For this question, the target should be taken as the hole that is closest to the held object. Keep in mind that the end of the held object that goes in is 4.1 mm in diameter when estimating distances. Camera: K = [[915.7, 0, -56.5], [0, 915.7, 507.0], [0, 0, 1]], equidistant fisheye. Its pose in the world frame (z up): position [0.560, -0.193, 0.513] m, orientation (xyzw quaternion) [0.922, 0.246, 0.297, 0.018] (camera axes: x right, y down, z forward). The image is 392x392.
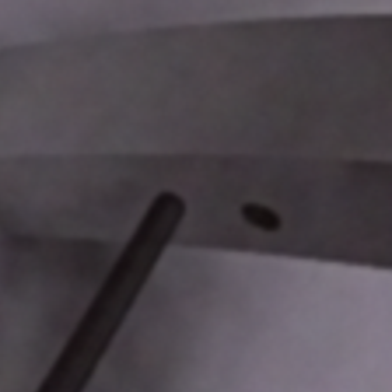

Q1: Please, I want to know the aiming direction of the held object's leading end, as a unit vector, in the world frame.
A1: [0.05, 1.00, 0.04]
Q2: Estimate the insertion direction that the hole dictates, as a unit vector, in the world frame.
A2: [0.00, 1.00, 0.00]
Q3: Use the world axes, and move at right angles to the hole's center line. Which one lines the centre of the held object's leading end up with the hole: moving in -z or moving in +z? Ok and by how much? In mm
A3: +z, 2 mm
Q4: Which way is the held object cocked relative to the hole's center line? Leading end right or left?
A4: Right
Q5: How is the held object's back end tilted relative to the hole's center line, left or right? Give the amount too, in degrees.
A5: Left, 4 degrees
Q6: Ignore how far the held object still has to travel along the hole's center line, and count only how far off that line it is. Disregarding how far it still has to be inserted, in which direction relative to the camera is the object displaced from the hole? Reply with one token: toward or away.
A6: toward
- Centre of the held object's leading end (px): (174, 197)
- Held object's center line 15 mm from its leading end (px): (114, 299)
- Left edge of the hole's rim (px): (241, 207)
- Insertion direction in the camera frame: [0.46, -0.88, 0.11]
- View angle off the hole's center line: 58 degrees
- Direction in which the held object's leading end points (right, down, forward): [0.52, -0.85, 0.11]
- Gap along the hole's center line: 7 mm
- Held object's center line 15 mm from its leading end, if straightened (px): (121, 303)
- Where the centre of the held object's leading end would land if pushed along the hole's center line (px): (195, 155)
